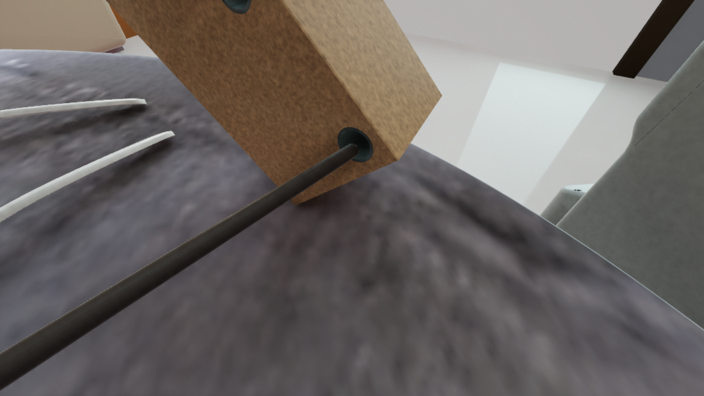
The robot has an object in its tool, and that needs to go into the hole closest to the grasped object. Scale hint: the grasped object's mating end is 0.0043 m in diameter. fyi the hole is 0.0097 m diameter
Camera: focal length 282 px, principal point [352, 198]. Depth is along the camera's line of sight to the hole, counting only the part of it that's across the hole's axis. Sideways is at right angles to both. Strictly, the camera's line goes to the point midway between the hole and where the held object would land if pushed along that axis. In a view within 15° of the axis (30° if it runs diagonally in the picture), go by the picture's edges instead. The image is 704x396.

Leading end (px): [355, 148]
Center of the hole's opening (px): [354, 145]
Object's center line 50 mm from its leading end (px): [180, 258]
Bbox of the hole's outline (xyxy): [340, 130, 370, 159]
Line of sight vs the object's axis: 53 degrees
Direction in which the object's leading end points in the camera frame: [0.69, -0.52, 0.51]
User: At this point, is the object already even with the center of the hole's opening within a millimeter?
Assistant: Yes
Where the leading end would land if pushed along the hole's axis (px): [356, 147]
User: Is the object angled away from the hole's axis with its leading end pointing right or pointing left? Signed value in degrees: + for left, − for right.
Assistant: -13
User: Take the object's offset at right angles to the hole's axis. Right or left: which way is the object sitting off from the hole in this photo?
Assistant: right
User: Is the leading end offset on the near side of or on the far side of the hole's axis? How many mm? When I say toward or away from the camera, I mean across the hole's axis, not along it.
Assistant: Far side, 0.1 mm
